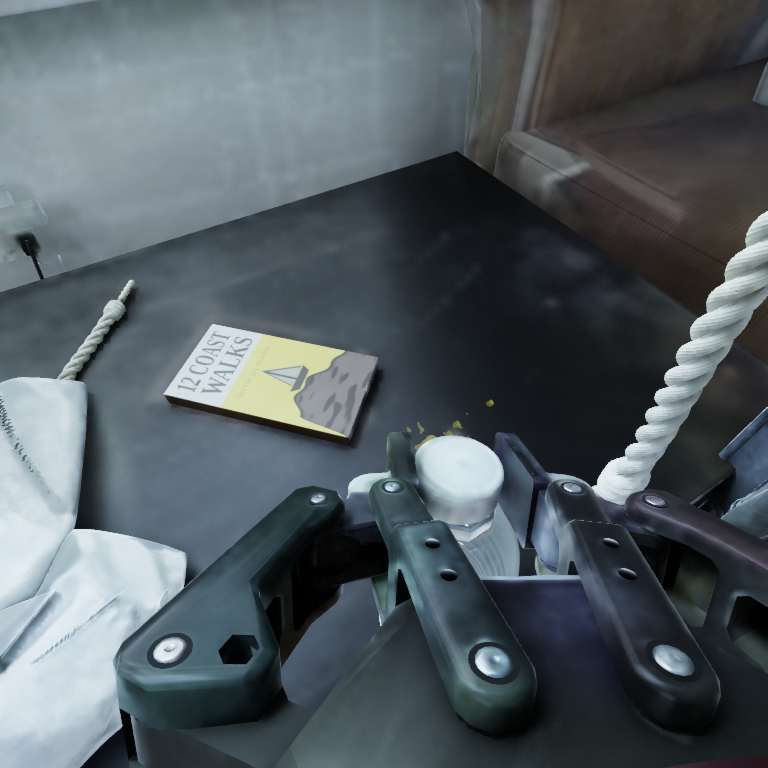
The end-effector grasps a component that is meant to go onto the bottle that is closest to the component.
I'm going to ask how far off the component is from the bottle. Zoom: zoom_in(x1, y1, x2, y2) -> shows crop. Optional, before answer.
zoom_in(370, 400, 530, 560)
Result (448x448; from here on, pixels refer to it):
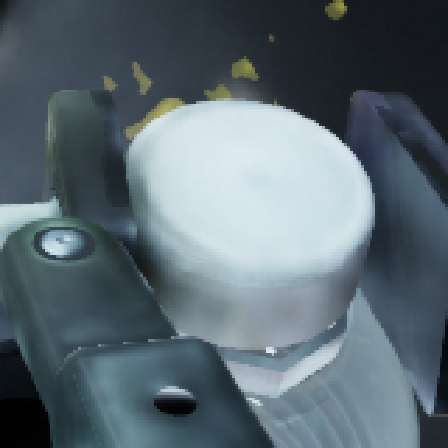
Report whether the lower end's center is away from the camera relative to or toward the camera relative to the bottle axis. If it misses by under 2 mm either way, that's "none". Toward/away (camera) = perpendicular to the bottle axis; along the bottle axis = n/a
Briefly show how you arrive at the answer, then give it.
Lower end at (235, 249), bottle at (256, 275)
Gap along the axis ≈ 4.2 mm
Pushed straight on, it lands at (231, 265)
Its miss has a component of 3.2 px away from the camera
Scale that way ≈ 7.47 px/mm
Offset = 3.2 / 7.47 = 0.4 mm
So: none
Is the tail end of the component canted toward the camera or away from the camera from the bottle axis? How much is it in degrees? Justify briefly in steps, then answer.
Lower end at (235, 249)
10 mm back along its center line: (245, 191)
If it were straight, that would be at (244, 210)
The difference has a component of 20.4 px away from the camera
At about 7.68 px/mm, that's 20.4 / 7.68 = 2.7 mm
Its tail end leans asin(2.7 / 10) = 16° that way, so its lower end points toward the camera
So: Away, 16°
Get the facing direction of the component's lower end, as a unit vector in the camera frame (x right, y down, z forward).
[-0.03, 0.81, 0.59]
